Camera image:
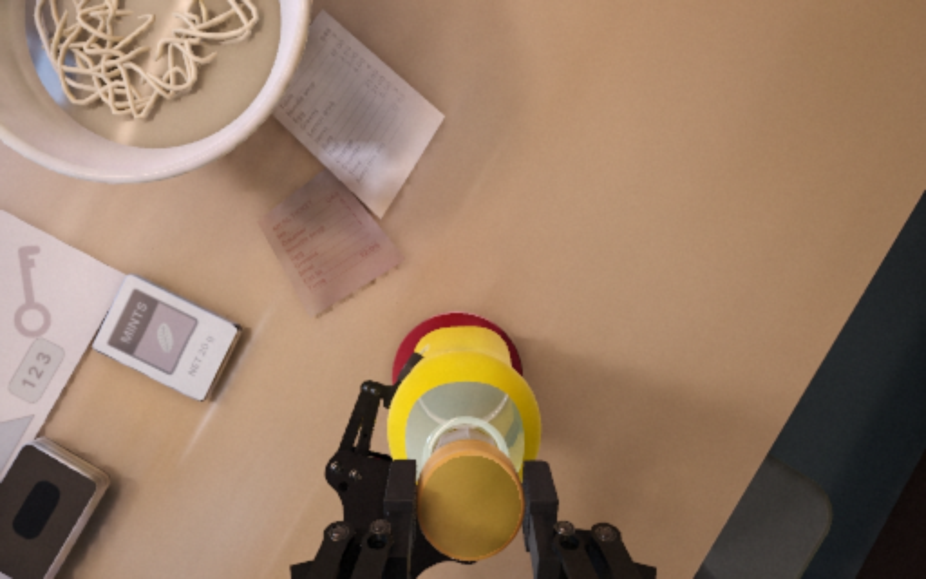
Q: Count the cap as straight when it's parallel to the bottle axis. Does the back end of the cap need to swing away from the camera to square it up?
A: Yes
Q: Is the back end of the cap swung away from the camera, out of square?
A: No
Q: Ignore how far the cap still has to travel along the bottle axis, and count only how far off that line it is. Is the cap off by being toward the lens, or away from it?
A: Toward the lens, 2.7 mm.
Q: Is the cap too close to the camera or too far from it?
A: Too close
